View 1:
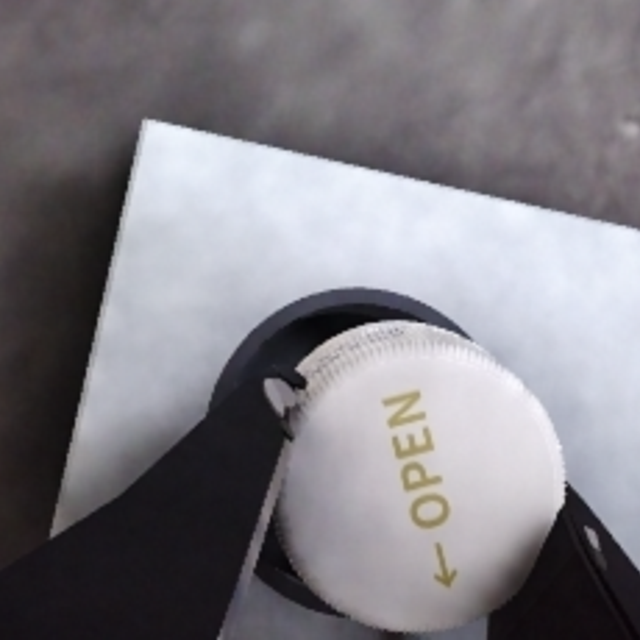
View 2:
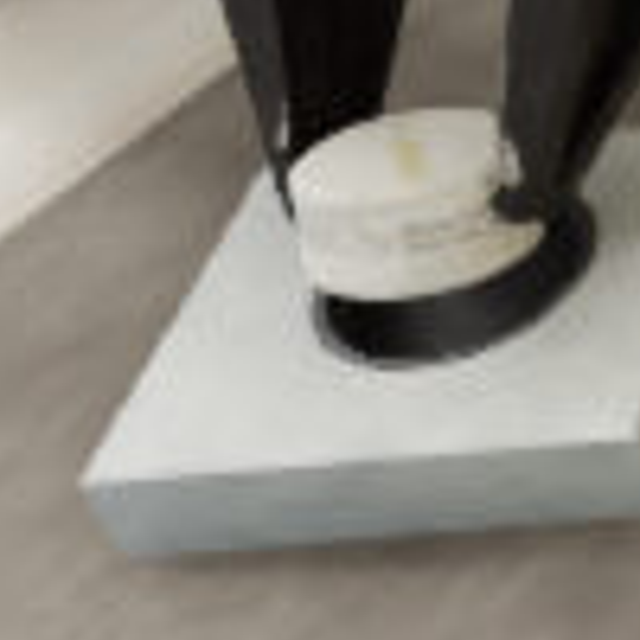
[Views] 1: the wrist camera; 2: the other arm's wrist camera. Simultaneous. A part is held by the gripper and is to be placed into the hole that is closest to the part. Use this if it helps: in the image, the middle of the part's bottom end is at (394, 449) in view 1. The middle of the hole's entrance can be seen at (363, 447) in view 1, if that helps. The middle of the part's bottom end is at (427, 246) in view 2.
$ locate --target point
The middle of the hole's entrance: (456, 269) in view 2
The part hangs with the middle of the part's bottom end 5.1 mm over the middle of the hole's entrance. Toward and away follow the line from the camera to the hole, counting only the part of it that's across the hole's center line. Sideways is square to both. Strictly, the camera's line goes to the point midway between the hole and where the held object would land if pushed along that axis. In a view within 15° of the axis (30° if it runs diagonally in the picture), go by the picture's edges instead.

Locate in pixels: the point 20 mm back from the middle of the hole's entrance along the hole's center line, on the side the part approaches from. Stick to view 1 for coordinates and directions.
(415, 450)
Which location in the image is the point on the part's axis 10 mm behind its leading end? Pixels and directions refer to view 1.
(411, 476)
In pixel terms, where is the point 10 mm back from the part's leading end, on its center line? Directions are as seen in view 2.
(416, 183)
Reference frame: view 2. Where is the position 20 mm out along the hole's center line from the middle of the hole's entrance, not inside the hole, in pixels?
(409, 166)
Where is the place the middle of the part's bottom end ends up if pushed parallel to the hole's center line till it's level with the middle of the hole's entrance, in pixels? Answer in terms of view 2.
(439, 272)
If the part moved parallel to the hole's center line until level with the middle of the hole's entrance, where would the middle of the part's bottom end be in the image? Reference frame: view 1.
(382, 448)
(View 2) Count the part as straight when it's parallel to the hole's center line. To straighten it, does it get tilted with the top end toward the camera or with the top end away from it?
Top toward
